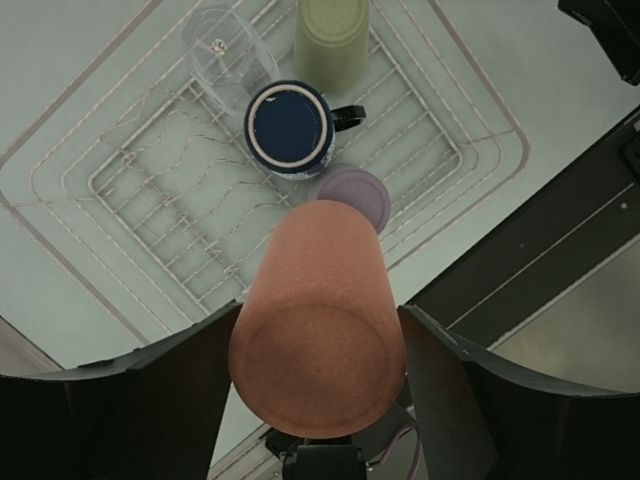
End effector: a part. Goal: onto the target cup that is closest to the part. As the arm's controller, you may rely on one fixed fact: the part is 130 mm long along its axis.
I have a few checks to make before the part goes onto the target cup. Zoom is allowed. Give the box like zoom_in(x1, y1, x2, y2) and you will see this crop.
zoom_in(100, 110, 440, 450)
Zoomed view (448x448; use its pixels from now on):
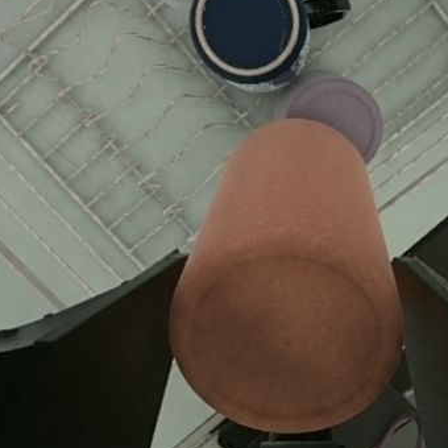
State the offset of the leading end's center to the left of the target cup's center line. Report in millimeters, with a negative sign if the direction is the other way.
23
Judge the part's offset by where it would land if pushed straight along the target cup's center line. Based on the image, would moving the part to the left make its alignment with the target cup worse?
Yes
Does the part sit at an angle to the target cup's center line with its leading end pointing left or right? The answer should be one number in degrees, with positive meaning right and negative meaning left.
1
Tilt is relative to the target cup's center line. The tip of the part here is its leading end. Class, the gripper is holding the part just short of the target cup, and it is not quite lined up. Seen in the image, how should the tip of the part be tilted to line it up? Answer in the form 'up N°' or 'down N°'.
down 4°
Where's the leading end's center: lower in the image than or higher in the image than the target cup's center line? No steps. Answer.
Lower
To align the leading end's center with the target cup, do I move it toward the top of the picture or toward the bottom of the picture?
Up
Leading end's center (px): [295, 192]
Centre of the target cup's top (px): [334, 130]
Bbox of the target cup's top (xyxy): [285, 80, 382, 177]
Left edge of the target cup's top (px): [284, 130]
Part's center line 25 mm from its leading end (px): [294, 207]
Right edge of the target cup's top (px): [383, 130]
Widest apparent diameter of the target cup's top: 99 px
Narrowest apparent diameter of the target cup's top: 96 px
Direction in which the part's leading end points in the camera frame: [0.03, -0.26, 0.96]
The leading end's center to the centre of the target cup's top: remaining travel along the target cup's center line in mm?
Unclear from nearly end-on: roughly 0 to 23 mm. A look from the side would help.
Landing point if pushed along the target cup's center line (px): [295, 187]
